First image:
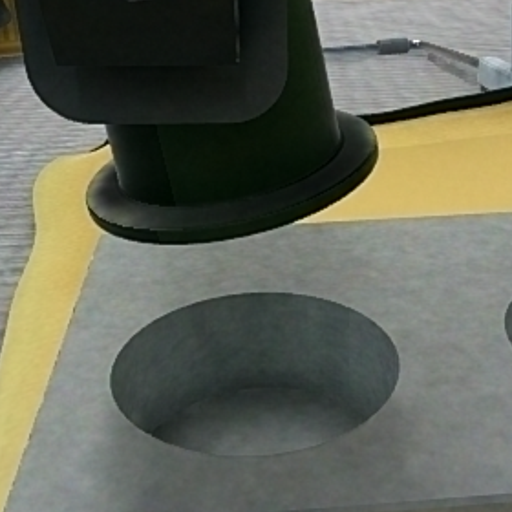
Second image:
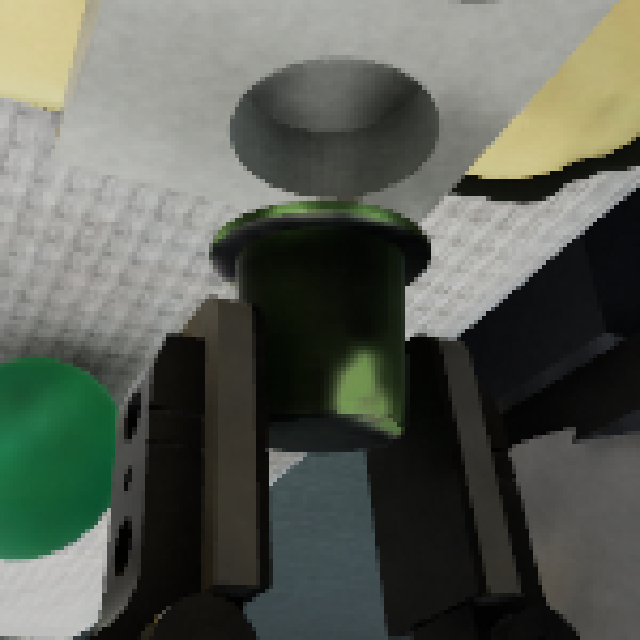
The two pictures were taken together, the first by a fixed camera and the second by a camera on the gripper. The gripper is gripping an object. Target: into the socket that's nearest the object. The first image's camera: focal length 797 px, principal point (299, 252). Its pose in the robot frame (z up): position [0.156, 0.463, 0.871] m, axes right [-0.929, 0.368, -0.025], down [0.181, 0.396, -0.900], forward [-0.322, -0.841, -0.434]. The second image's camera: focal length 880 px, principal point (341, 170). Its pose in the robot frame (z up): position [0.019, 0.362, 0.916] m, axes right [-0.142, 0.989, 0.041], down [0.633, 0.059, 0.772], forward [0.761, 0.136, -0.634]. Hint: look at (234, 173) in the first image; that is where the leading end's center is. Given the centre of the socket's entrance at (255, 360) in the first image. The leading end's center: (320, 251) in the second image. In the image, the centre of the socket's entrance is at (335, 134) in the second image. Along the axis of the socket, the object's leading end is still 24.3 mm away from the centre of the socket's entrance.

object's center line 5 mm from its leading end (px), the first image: (224, 134)
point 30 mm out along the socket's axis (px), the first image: (242, 133)
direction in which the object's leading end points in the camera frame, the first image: [0.17, 0.86, 0.48]
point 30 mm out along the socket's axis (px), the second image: (342, 281)
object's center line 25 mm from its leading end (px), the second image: (321, 411)
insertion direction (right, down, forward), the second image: [-0.04, -0.77, 0.63]
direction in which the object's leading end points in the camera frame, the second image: [-0.02, -0.86, 0.51]
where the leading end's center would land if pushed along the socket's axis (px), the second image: (317, 134)
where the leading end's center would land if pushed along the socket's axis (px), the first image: (245, 349)

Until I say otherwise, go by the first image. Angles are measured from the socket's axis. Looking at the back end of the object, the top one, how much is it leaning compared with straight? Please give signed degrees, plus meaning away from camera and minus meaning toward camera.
-3°

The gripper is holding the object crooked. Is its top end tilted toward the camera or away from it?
toward

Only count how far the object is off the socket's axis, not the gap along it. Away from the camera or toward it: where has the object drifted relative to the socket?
Away from it

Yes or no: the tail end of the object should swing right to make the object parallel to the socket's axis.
yes

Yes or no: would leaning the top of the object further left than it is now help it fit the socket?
no

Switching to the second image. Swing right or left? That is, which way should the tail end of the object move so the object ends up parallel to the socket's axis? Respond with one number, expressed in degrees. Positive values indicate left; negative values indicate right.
-1
